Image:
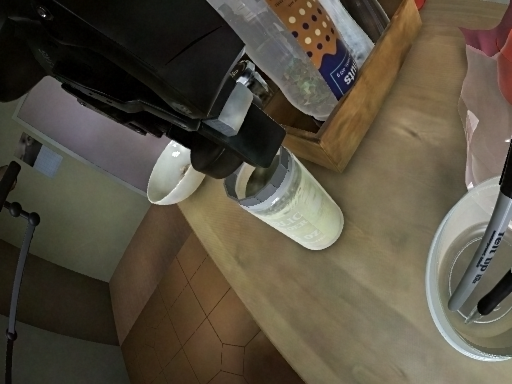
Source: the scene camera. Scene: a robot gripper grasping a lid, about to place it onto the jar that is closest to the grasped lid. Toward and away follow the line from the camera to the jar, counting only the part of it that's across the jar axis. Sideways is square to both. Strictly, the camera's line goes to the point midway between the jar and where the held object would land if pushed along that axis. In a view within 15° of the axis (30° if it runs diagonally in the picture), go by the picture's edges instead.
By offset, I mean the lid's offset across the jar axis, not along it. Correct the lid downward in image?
Yes

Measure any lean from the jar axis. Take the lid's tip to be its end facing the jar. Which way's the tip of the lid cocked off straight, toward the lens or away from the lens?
Toward

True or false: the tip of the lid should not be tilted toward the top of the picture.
True

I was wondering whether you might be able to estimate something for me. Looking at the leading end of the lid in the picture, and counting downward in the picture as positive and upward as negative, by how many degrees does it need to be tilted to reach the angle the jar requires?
+10.4°
